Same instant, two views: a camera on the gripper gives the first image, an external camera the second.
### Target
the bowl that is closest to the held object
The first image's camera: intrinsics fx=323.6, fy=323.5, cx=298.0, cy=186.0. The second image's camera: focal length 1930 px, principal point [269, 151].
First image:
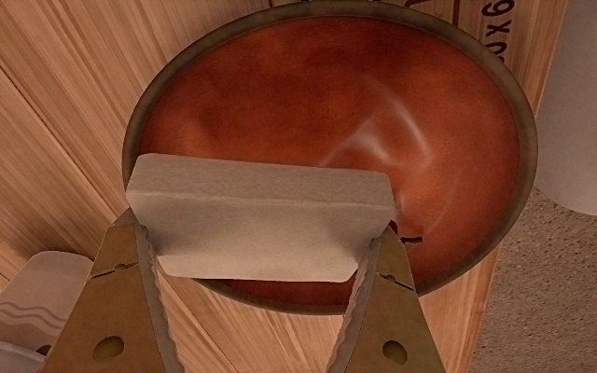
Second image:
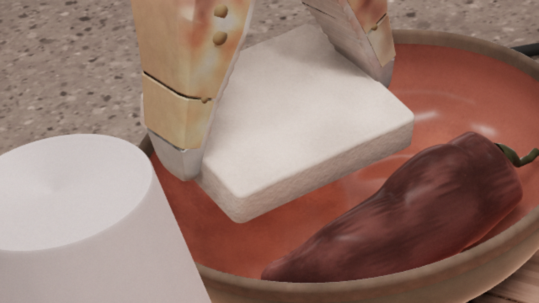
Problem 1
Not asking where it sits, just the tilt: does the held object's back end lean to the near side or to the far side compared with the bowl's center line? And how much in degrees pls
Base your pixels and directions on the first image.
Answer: far side, 16°
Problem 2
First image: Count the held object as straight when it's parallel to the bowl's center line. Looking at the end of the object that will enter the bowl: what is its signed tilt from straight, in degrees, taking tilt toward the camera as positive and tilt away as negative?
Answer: 16°
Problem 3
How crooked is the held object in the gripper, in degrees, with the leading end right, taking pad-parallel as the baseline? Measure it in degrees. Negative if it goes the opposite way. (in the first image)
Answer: 0
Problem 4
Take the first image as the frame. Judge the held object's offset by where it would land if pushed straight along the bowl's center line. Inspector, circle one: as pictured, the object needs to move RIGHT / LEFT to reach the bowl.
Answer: Right
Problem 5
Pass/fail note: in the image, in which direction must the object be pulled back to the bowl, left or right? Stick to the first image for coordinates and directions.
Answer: Right
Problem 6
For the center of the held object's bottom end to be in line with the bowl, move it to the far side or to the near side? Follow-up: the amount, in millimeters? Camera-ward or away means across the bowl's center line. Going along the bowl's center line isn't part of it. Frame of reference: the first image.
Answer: far side, 15.1 mm
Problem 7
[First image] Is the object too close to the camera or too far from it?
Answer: Too close
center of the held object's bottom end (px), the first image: [265, 213]
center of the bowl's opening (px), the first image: [323, 215]
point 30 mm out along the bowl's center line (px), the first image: [326, 260]
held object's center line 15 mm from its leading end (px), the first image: [264, 242]
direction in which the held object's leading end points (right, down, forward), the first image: [-0.02, -0.82, 0.58]
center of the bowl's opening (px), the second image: [350, 145]
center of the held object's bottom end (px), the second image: [275, 135]
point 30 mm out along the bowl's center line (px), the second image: [341, 88]
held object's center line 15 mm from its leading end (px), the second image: [277, 109]
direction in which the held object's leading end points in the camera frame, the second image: [-0.06, 0.73, 0.68]
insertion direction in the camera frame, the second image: [0.15, 0.83, 0.54]
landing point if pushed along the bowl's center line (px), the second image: [280, 164]
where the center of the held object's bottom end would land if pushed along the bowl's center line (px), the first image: [268, 191]
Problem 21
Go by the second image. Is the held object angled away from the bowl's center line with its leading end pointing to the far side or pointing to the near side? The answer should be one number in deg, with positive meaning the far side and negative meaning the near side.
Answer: 11
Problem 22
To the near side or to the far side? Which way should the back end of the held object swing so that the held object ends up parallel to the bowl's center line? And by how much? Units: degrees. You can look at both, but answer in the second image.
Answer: far side, 11°
